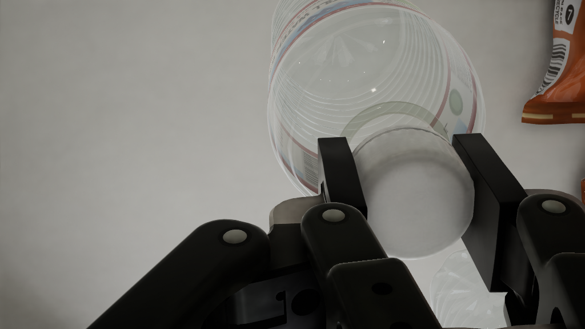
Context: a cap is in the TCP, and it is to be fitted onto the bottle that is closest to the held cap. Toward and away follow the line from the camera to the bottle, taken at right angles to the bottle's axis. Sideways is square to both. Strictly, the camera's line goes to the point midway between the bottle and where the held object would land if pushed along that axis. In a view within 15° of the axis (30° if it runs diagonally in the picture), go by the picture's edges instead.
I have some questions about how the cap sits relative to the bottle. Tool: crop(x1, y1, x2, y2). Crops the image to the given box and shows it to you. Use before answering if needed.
crop(280, 40, 540, 300)
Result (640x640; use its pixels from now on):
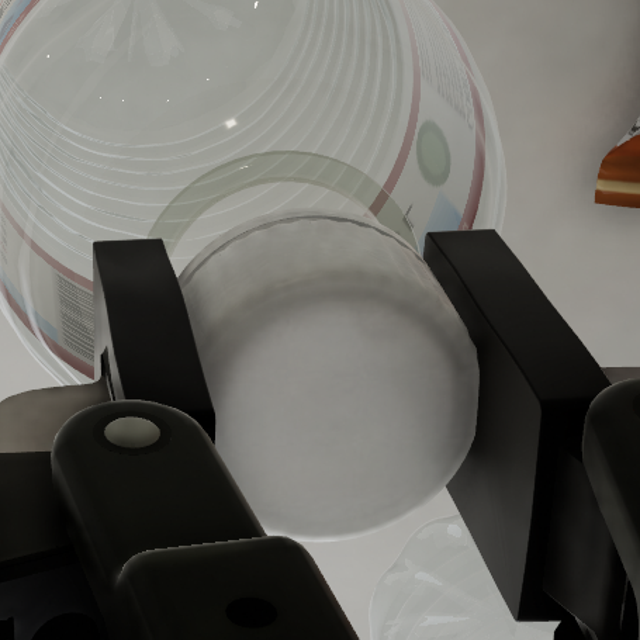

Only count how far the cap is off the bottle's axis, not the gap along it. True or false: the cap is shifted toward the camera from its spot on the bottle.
False

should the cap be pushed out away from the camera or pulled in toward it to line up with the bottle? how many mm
pulled in toward the camera, 1.9 mm

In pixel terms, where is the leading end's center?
(301, 345)

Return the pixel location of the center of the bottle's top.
(279, 294)

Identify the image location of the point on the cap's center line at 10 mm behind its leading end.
(320, 389)

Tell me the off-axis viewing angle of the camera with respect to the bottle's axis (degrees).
23°

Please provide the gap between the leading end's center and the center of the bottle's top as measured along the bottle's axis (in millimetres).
9.3 mm

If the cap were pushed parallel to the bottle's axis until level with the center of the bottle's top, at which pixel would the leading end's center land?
(285, 309)

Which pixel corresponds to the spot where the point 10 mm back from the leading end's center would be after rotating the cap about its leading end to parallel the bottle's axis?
(319, 387)
